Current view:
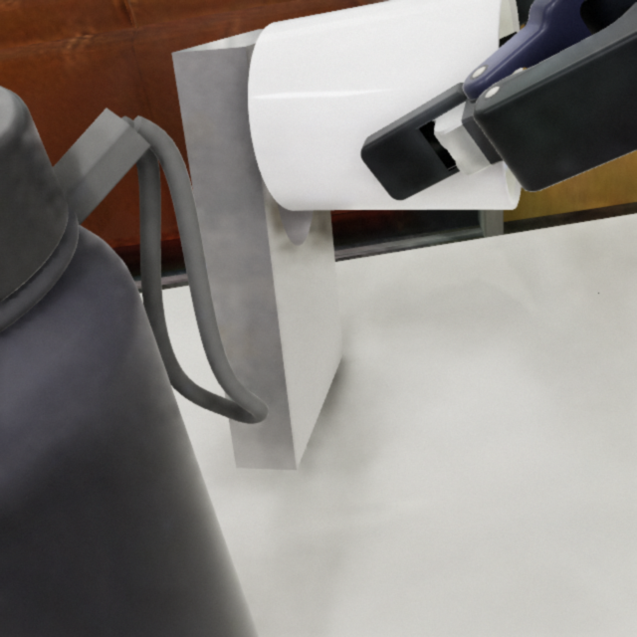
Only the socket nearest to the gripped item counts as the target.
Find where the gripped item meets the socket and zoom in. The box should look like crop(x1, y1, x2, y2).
crop(90, 0, 480, 390)
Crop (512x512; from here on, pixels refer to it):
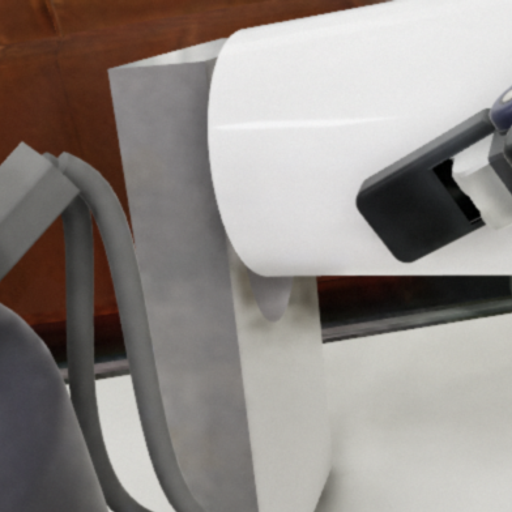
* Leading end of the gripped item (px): [257, 156]
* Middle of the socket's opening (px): [270, 208]
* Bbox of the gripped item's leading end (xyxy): [205, 29, 298, 275]
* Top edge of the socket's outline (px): [263, 89]
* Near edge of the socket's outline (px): [239, 213]
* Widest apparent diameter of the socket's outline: 232 px
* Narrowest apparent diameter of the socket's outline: 56 px
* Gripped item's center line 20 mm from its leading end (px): [326, 149]
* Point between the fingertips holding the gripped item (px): [386, 161]
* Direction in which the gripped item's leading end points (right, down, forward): [-0.94, 0.00, 0.34]
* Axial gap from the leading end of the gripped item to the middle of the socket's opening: 6.3 mm
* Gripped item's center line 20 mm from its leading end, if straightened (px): [328, 151]
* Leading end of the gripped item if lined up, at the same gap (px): [290, 207]
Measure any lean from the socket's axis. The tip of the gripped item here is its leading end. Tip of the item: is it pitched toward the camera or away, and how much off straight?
Away, 7°
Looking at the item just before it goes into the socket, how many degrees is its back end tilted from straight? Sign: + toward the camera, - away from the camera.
+7°
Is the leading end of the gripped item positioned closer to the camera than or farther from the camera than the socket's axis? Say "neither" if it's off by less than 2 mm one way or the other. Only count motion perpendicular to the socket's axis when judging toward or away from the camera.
Closer
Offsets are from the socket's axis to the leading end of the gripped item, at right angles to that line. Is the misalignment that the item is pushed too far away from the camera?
No
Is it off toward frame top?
Yes
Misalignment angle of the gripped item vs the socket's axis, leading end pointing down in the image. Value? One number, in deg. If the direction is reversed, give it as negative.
1
